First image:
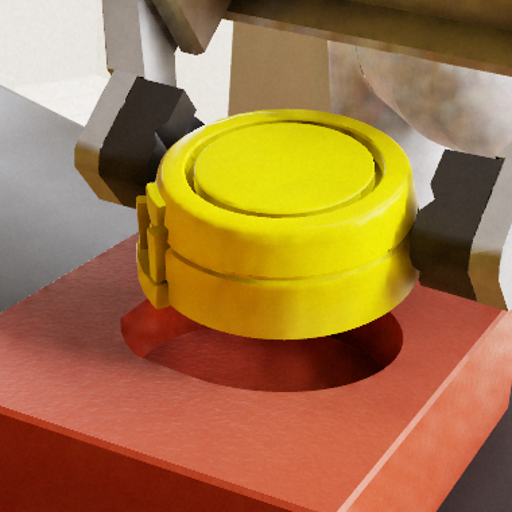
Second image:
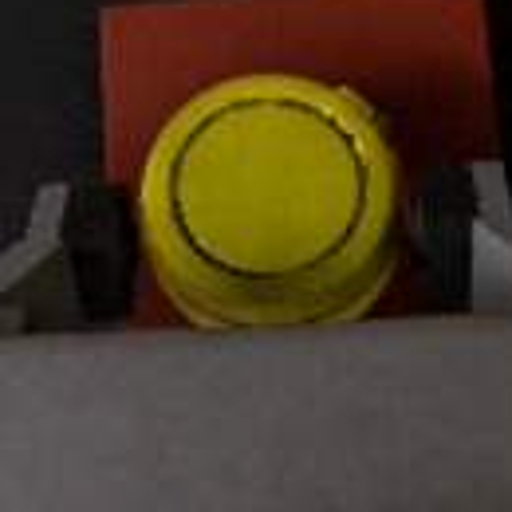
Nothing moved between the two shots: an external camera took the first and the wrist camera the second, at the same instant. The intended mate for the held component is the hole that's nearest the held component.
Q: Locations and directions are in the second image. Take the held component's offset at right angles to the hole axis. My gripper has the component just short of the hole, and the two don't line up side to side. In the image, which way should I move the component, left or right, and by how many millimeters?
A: Right, 2.0 mm

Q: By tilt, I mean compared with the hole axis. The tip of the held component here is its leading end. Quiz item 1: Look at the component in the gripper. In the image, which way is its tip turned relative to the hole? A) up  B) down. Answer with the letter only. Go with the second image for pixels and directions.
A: B

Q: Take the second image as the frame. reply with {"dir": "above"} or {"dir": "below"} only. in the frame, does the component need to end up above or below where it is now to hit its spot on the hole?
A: {"dir": "above"}

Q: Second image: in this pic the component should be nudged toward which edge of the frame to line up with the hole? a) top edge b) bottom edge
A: a
